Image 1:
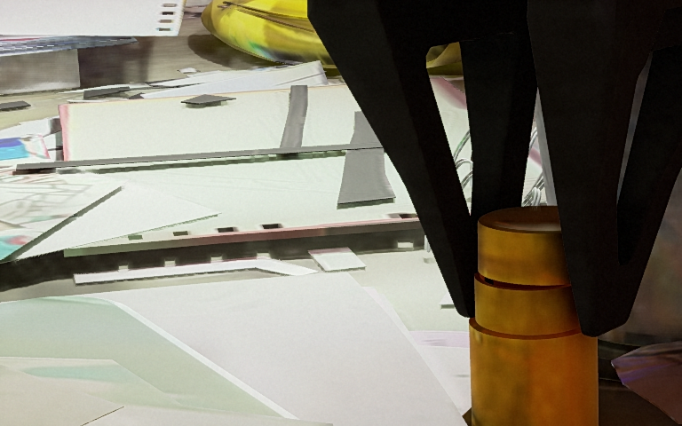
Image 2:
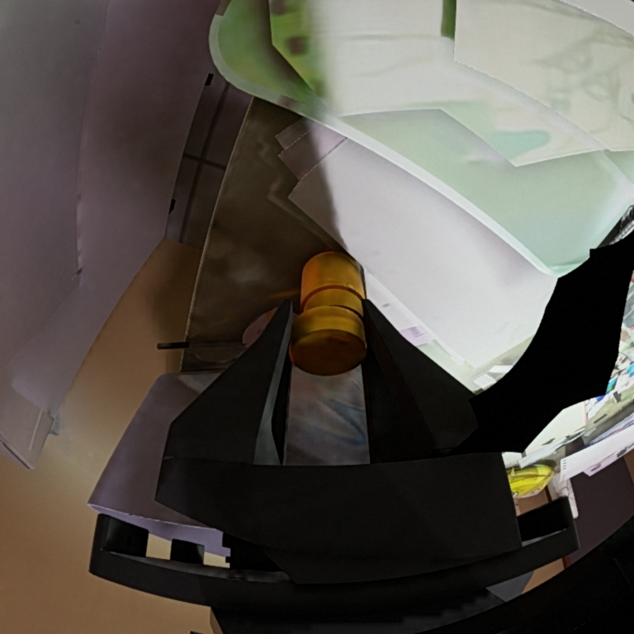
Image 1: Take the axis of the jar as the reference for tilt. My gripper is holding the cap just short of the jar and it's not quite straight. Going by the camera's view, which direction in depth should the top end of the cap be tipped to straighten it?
Toward the camera
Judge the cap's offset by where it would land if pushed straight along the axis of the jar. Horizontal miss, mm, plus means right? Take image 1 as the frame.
2.9 mm
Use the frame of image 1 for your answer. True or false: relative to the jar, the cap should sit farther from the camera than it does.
True
